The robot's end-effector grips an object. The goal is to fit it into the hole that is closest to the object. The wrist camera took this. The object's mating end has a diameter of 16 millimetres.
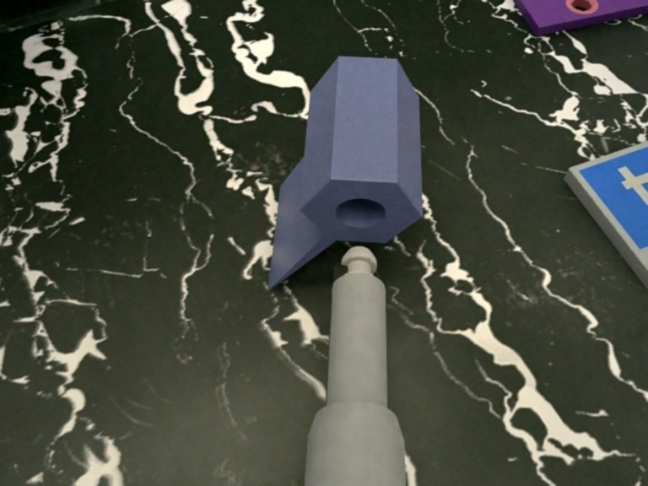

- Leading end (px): x=359, y=254
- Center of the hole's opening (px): x=360, y=213
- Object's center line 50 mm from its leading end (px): x=356, y=398
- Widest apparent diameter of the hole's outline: 51 px
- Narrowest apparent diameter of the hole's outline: 29 px
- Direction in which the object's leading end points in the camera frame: [0.05, -0.74, 0.67]
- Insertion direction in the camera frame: [0.06, -0.85, 0.53]
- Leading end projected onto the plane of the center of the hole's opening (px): x=360, y=213
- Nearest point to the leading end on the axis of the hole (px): x=359, y=253
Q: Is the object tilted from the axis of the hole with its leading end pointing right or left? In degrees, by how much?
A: Left, 1°
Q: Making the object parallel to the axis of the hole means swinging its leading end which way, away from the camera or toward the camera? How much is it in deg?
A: Toward, 10°
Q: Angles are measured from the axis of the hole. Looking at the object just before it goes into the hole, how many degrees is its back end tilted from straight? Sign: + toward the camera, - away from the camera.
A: +10°
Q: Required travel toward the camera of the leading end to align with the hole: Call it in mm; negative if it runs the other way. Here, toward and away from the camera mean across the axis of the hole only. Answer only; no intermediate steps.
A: 0.2
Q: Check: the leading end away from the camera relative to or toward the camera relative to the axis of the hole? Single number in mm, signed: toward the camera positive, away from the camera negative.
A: -0.2
